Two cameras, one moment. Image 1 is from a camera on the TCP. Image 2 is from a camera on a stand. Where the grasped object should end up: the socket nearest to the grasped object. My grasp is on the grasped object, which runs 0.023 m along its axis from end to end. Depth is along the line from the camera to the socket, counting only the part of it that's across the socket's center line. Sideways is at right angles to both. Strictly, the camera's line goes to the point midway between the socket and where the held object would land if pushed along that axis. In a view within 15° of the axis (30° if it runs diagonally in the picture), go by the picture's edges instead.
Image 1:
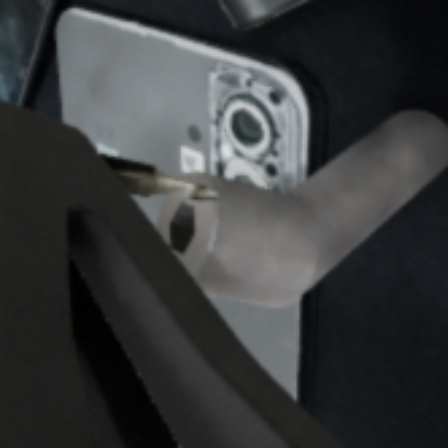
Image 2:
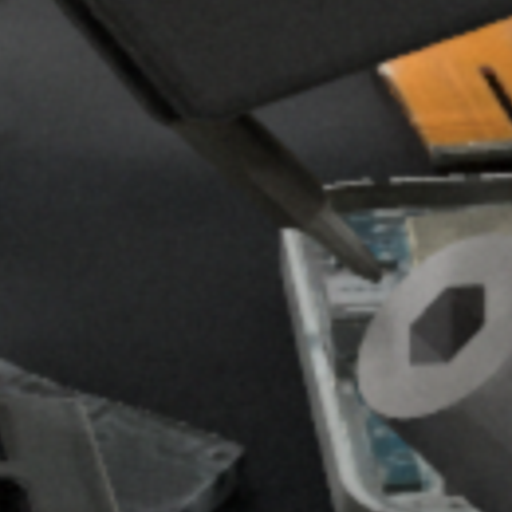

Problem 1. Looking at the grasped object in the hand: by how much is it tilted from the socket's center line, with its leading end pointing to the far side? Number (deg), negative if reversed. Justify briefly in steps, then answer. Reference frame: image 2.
If it were straight, the grasped object would be seen about 56° from end-on
It's seen about 52° from end-on
Its back end leans 56 - 52 = 4° to the near side, so its leading end points to the far side
So: 4
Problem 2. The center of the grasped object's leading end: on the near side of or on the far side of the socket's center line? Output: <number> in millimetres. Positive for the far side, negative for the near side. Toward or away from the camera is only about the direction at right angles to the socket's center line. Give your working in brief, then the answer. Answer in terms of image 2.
Image 2: leading end at (377, 277), socket at (447, 324)
Image 1: leading end at (215, 195), socket at (182, 228)
Let g be the gap along the axis, d the offset away from image 2's camera, and s the offset downward in image 2
s ≈ 1.1 mm
In image 2 it looks 6.1 mm out along the axis: 0.82 g + 0.58 d = 6.1
In image 1 it looks -3.3 mm out along the axis: 0.88 g - 0.43 d + 0.2 s = -3.3
Solving: g = 0.7 mm, d = 9.6 mm
So: 9.6
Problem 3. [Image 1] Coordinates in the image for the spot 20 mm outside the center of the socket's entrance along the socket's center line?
(48, 197)
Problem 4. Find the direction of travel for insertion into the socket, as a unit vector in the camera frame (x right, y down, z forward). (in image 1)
[0.88, 0.25, 0.40]
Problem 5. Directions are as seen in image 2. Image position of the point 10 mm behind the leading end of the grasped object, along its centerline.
(297, 201)
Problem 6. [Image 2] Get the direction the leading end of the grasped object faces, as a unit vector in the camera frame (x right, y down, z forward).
[0.56, 0.54, 0.63]
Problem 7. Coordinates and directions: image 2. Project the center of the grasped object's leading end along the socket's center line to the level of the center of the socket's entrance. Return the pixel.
(383, 283)
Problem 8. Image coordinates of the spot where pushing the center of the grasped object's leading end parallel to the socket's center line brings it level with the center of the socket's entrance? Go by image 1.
(219, 196)
